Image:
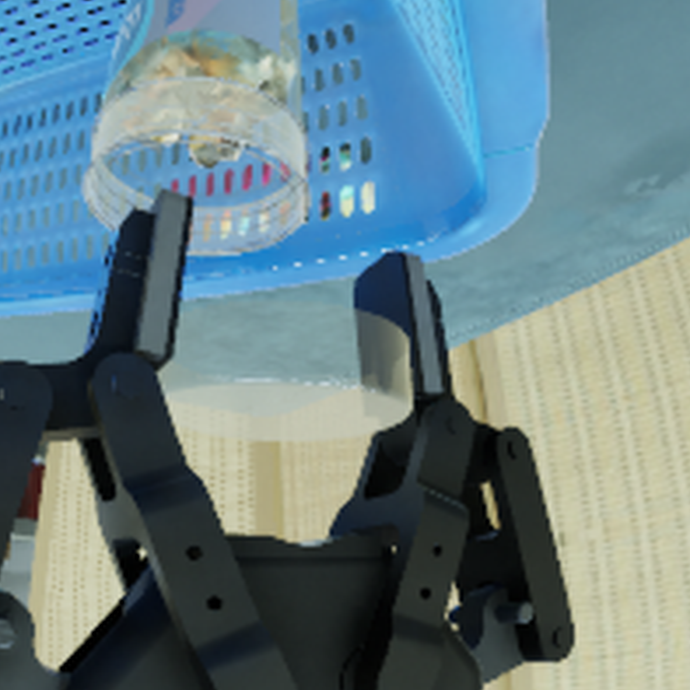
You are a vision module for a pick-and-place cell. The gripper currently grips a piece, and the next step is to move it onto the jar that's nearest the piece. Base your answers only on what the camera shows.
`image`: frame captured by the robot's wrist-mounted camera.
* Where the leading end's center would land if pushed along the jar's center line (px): [279, 212]
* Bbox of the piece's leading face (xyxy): [154, 300, 407, 386]

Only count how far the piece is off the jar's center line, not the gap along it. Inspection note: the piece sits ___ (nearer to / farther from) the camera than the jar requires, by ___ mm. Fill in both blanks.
Farther from, 3 mm

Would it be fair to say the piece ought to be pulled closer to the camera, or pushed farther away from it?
pulled
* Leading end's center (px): [281, 351]
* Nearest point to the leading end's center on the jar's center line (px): [186, 344]
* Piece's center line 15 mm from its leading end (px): [279, 417]
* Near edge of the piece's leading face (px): [292, 300]
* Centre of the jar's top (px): [195, 203]
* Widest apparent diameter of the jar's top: 229 px
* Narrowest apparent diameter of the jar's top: 123 px
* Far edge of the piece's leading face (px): [273, 385]
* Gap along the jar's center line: 35 mm
